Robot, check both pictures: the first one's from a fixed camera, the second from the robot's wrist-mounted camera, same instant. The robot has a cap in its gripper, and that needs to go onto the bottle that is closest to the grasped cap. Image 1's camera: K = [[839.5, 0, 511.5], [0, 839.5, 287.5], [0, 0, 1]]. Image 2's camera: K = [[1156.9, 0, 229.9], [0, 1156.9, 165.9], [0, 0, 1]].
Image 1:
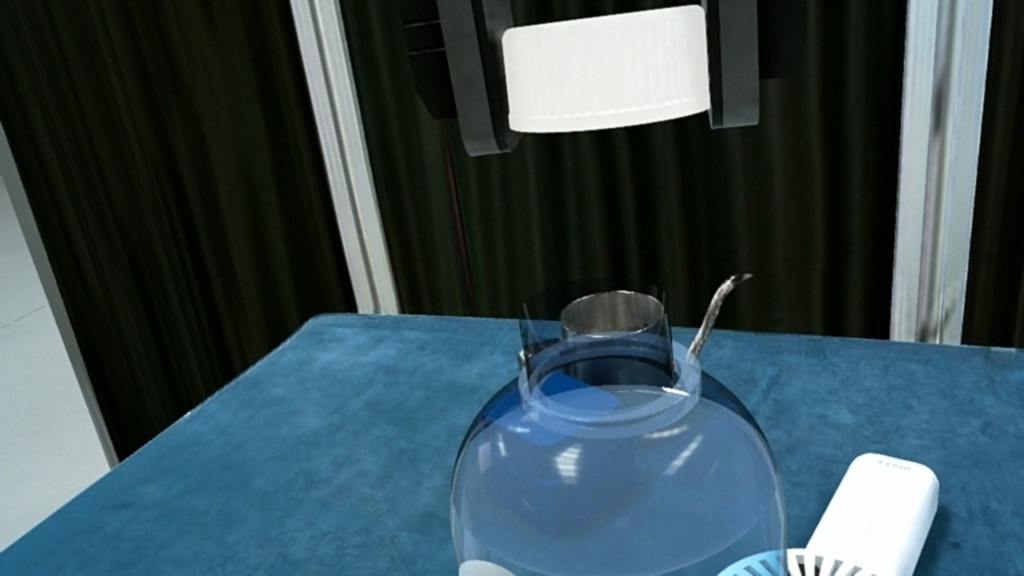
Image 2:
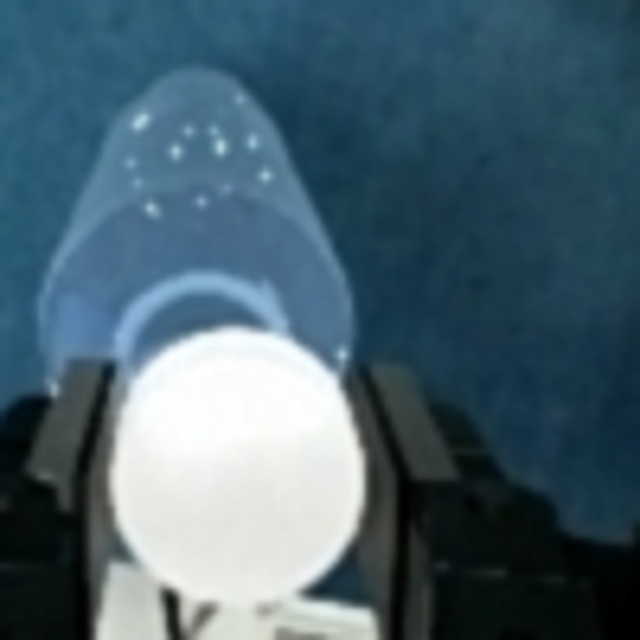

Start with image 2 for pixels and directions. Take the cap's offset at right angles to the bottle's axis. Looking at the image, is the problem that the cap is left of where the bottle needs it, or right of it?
It's right of it.
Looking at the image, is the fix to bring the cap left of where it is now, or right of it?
The fix is to bring it left.
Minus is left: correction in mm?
-4 mm
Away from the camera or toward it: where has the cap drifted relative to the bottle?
Toward it
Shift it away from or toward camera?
Away
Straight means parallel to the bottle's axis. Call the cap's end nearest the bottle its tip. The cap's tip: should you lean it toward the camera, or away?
toward
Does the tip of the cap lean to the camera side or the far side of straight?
It leans to the far side, by 6°.
